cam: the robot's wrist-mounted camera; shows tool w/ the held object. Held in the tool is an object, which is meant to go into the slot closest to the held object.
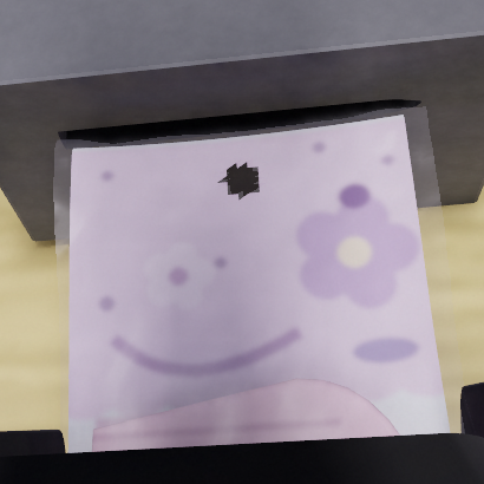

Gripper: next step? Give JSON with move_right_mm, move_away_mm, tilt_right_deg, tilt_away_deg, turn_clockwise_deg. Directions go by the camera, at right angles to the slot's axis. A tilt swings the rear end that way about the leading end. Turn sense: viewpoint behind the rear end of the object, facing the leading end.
{"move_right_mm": -0.1, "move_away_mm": 4.8, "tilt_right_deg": 0, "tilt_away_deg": -1, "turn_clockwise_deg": 0}
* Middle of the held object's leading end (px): [238, 125]
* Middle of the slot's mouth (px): [237, 123]
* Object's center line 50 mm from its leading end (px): [260, 400]
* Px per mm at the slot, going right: 5.5
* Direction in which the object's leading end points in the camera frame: [-0.05, -0.93, 0.37]
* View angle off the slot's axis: 54.3 degrees
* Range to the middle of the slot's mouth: 15.5 cm
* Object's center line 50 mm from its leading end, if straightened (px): [258, 399]
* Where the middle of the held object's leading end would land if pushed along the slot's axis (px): [236, 107]
